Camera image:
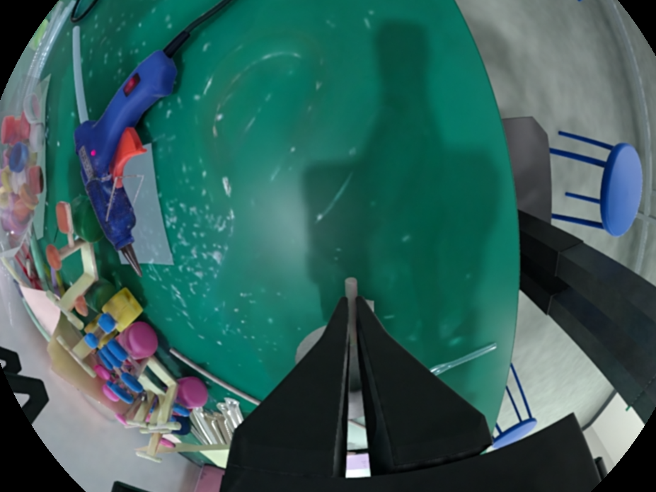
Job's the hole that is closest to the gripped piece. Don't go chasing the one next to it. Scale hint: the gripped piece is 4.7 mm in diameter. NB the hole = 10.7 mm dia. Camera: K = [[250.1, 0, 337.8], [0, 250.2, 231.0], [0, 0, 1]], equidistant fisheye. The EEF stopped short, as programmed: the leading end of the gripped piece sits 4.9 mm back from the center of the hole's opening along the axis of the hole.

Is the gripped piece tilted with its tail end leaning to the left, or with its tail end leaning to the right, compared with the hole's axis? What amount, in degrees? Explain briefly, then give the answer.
Leading end at (353, 341)
30 mm back along its center line: (351, 295)
If it were straight, that would be at (349, 291)
The difference has a component of 1.4 px to the right
At about 2.37 px/mm, that's 1.4 / 2.37 = 0.6 mm
Its tail end leans asin(0.6 / 30) = 1° that way, so its leading end points to the left
Final answer: right, 1°
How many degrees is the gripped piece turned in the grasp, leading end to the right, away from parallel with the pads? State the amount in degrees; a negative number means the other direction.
0
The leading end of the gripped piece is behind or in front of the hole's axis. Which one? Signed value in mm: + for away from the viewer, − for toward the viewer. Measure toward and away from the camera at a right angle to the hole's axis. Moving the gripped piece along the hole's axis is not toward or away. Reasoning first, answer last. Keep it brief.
Leading end at (353, 341), hole at (345, 352)
Gap along the axis ≈ 4.9 mm
Pushed straight in, it lands at (353, 348)
Its miss has a component of 3.0 px away from the viewer
Scale that way ≈ 1.39 px/mm
Offset = 3.0 / 1.39 = 2.2 mm
Final answer: 2.2
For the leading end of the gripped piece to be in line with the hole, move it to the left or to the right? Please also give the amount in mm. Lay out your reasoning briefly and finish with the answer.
Leading end at (353, 341), hole at (345, 352)
Gap along the axis ≈ 4.9 mm
Pushed straight in, it lands at (353, 348)
Its miss has a component of 8.6 px to the right
Scale that way ≈ 2.01 px/mm
Offset = 8.6 / 2.01 = 4.3 mm
Final answer: left, 4.3 mm
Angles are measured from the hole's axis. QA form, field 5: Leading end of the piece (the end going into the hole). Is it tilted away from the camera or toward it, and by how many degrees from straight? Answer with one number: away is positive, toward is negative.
5°
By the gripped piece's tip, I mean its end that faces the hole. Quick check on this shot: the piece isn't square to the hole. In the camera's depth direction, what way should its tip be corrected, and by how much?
Toward the camera, 5°
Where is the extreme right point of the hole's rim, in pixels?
(356, 351)
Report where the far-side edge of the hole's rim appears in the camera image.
(344, 344)
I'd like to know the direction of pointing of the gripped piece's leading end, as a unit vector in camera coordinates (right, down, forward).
[0.06, 0.91, 0.40]
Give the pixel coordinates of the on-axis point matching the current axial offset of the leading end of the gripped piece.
(344, 345)
